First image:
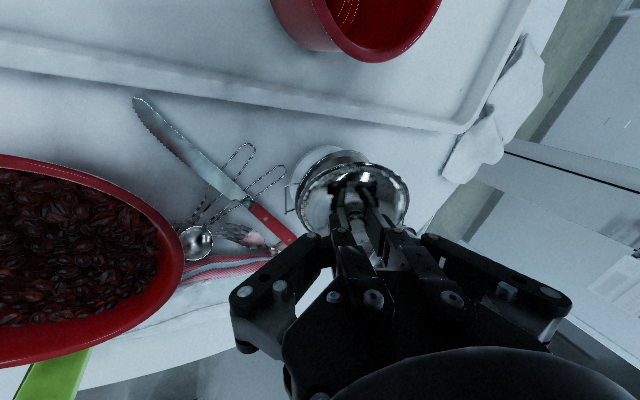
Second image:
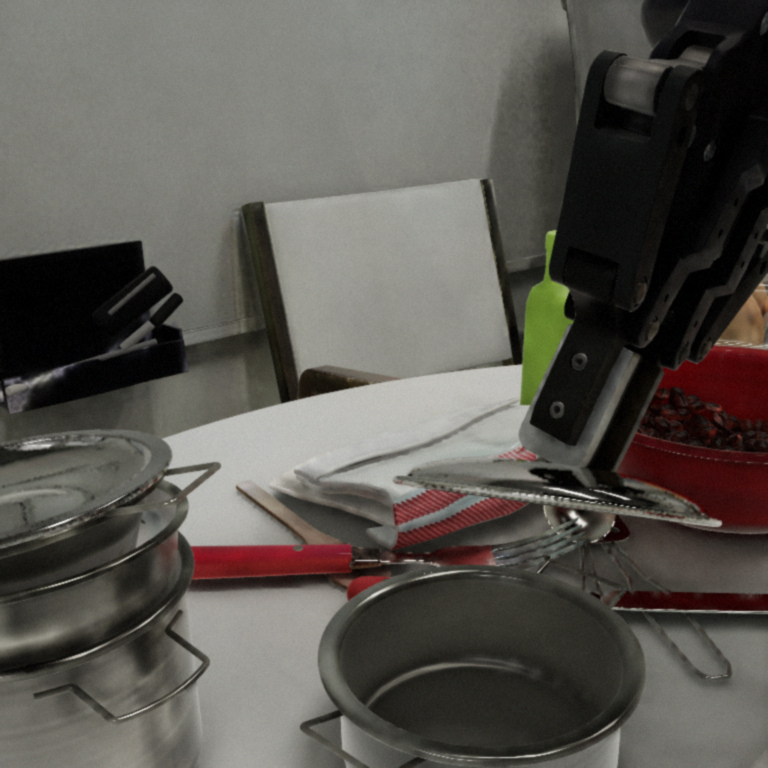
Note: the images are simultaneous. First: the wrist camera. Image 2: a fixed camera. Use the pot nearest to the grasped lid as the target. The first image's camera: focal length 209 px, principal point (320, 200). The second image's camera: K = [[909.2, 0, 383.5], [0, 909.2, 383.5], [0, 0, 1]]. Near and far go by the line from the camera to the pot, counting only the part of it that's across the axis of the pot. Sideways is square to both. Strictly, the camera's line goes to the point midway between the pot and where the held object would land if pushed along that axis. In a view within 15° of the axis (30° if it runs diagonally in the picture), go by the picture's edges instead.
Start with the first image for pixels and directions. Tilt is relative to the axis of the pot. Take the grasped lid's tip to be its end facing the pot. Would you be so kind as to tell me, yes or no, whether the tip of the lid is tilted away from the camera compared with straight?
Yes

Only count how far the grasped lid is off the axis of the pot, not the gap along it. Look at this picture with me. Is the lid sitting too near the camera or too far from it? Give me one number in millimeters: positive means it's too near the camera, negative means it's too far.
+21.1 mm

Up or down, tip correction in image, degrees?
Down 24°

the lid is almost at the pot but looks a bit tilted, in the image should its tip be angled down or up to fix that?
its tip should be angled down.

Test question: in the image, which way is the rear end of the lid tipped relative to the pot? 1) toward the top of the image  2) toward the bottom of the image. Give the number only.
2
